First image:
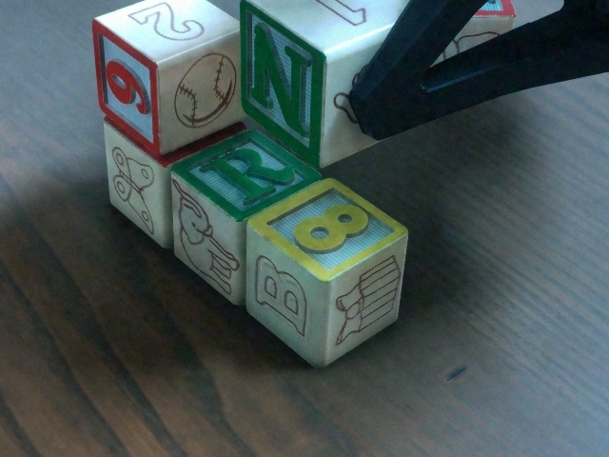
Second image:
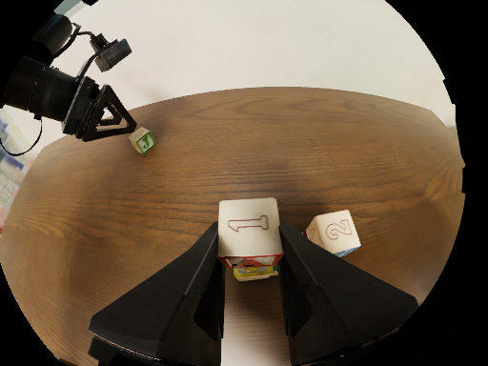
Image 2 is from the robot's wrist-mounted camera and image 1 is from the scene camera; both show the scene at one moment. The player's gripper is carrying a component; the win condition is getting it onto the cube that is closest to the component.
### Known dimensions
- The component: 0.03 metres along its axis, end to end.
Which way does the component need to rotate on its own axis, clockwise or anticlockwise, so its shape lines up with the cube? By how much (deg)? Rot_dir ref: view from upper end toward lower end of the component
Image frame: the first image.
4.4° anticlockwise
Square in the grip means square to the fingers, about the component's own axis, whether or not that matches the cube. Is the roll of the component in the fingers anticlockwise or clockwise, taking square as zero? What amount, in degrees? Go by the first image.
0.6° clockwise
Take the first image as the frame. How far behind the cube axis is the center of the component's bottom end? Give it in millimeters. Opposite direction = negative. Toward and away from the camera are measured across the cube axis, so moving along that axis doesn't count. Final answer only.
-1.3
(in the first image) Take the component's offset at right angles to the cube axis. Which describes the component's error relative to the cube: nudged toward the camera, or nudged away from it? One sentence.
It's nudged toward the camera.
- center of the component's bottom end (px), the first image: (330, 119)
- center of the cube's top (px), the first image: (327, 226)
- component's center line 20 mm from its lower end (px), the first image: (334, 43)
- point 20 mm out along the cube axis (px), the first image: (332, 161)
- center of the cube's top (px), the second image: (251, 257)
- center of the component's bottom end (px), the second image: (250, 244)
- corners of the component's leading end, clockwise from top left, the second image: (226, 223), (271, 221), (276, 266), (226, 268)
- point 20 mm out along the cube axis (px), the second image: (251, 251)
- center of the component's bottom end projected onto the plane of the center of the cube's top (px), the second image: (251, 255)
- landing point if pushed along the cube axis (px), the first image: (323, 229)
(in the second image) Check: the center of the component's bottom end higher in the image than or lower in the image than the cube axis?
higher
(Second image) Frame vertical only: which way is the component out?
Toward the top
